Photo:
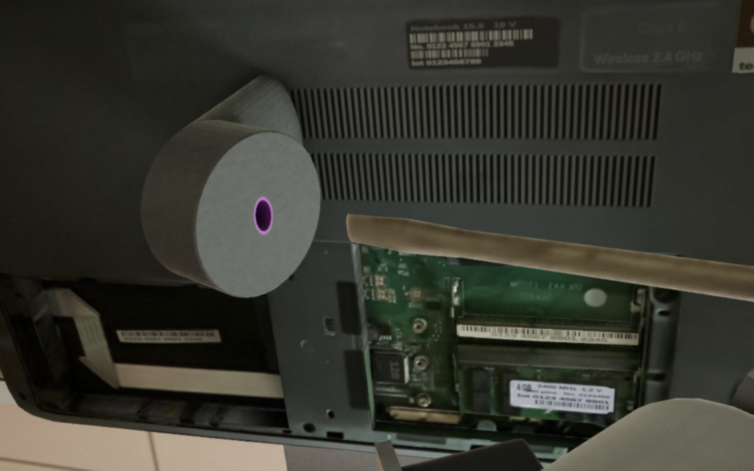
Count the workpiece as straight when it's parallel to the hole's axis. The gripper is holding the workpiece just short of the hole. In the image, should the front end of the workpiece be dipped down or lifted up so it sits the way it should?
up

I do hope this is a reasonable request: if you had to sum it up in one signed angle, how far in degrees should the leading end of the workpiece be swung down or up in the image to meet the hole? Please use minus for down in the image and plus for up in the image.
+7°

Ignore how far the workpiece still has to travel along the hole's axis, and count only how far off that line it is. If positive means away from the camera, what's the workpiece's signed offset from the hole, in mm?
-2.9 mm

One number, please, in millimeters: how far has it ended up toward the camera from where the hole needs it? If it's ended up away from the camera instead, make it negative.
+2.9 mm

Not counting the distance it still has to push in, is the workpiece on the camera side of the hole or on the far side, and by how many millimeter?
On the camera side, 2.9 mm.

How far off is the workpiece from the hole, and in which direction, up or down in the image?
3.2 mm up

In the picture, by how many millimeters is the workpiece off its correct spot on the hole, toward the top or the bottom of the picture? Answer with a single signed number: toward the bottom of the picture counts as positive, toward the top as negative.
-3.2 mm

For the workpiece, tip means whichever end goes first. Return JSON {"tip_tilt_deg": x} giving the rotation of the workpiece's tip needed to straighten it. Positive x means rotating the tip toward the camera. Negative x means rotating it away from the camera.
{"tip_tilt_deg": -4}
